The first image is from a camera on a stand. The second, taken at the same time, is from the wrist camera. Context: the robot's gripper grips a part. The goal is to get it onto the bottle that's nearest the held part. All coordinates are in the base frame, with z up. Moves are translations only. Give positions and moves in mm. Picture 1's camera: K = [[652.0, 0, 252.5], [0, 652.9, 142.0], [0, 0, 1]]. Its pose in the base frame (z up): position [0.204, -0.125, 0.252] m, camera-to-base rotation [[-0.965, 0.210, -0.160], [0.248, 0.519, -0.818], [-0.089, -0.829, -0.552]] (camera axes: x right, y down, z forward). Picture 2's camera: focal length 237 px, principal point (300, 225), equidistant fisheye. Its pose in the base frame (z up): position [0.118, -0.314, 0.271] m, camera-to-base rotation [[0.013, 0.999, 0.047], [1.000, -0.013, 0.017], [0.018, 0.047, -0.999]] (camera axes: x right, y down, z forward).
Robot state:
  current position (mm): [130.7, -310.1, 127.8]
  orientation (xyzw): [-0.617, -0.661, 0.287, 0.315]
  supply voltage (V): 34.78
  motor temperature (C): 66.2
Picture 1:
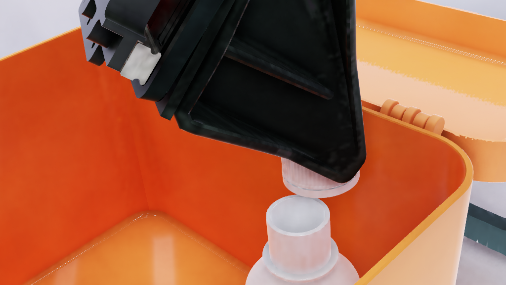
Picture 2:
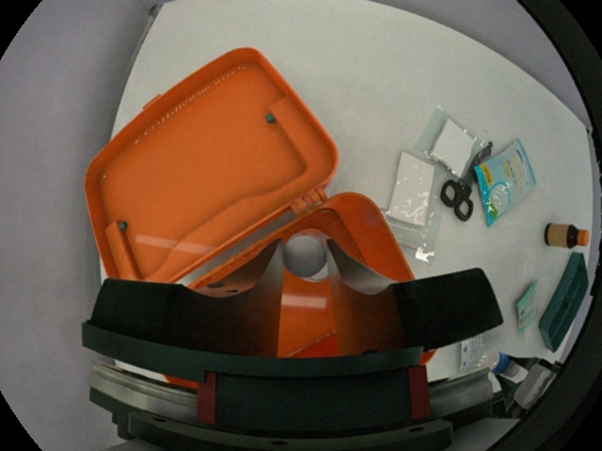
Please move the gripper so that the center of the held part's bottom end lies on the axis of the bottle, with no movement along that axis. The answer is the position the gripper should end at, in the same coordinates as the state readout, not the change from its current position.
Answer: [143.1, -300.3, 127.8]
